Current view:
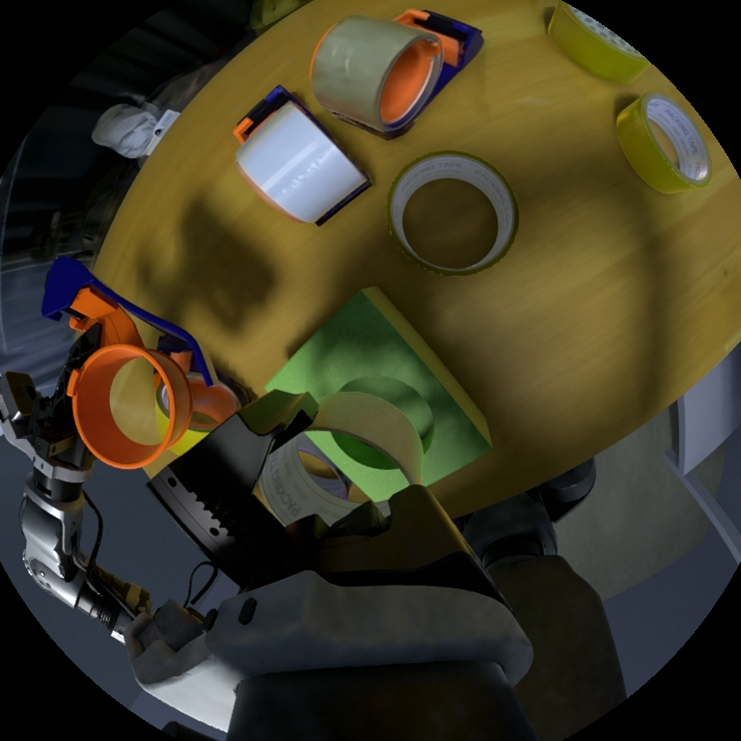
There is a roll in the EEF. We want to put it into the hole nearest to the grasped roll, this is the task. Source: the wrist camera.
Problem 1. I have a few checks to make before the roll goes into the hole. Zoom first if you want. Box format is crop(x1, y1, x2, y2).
crop(200, 310, 500, 610)
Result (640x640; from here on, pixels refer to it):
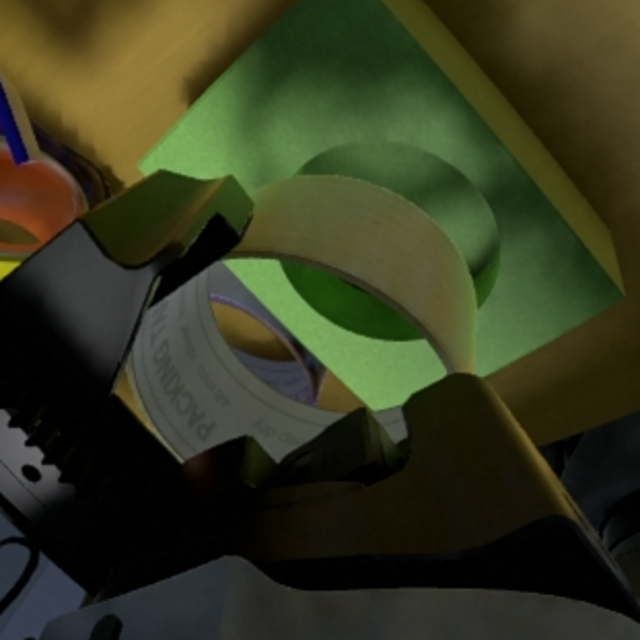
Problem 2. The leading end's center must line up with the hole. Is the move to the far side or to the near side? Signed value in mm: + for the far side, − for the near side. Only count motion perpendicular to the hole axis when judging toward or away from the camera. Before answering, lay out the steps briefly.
Leading end at (332, 309), hole at (383, 250)
Gap along the axis ≈ 47.6 mm
Pushed straight in, it lands at (370, 229)
Its miss has a component of 13.9 px to the near side
Scale that way ≈ 2.43 px/mm
Offset = 13.9 / 2.43 = 5.7 mm
Answer: 5.7
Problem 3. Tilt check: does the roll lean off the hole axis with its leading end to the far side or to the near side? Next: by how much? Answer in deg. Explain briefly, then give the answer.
If it were straight, the roll would be seen about 40° from end-on
It's seen about 34° from end-on
Its rear end leans 40 - 34 = 6° to the near side, so its leading end points to the far side
Answer: 6 deg to the far side
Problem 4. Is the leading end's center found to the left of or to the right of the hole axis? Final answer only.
left
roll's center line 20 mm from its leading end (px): (313, 348)
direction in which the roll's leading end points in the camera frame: [0.19, -0.25, 0.95]
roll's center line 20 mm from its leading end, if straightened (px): (311, 353)
